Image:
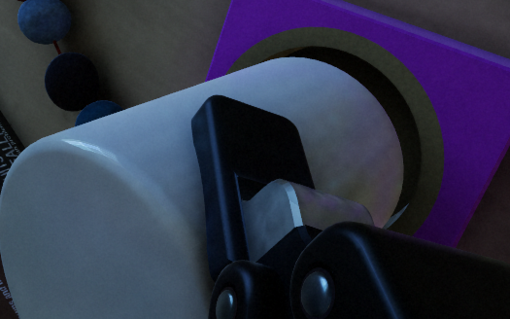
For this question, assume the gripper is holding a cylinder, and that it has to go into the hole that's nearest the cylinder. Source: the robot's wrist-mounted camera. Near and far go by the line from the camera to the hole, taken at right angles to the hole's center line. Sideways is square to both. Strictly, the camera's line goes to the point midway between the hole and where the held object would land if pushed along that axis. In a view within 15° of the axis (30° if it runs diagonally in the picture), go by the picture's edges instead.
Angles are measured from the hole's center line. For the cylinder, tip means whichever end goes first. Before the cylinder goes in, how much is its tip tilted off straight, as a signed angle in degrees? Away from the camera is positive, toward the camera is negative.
-8.8°
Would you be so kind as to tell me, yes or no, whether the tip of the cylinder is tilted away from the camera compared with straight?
No
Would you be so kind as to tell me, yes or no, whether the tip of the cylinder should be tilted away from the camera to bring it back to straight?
Yes
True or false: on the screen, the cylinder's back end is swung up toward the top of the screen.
False
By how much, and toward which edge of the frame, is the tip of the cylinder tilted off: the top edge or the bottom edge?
3.5° toward the top edge
